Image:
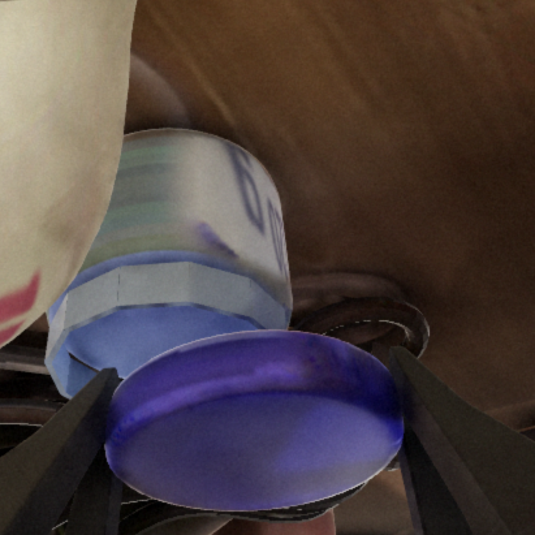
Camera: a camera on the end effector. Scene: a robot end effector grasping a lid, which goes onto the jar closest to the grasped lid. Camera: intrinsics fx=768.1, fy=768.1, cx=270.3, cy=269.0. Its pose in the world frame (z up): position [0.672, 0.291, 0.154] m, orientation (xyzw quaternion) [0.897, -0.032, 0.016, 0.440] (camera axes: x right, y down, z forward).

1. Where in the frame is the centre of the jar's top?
[170, 371]
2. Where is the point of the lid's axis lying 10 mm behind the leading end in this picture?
[258, 445]
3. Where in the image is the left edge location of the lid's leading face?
[115, 405]
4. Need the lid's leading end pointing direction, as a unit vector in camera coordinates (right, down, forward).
[-0.06, -0.78, 0.62]
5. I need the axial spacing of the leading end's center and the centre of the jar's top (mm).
10.6 mm
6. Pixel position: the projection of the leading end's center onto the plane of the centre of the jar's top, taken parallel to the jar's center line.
[253, 357]
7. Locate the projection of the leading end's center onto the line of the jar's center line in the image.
[169, 414]
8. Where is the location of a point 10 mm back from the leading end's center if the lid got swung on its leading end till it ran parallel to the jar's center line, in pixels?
[258, 445]
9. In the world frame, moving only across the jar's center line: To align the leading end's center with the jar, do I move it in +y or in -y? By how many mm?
-y, 3.2 mm
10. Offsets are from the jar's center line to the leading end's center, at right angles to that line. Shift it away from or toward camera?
Away
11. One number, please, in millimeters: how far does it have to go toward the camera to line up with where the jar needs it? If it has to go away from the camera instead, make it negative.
-5.0 mm
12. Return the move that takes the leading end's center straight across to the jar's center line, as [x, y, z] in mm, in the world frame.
[-18.7, -3.2, 0.0]
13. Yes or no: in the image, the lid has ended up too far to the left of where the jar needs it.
No
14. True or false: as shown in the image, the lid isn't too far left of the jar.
True
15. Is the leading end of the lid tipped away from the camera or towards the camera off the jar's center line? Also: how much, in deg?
0°
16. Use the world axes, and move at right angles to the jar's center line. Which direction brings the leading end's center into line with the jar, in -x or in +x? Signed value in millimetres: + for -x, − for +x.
18.7
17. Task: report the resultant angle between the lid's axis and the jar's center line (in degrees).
0°
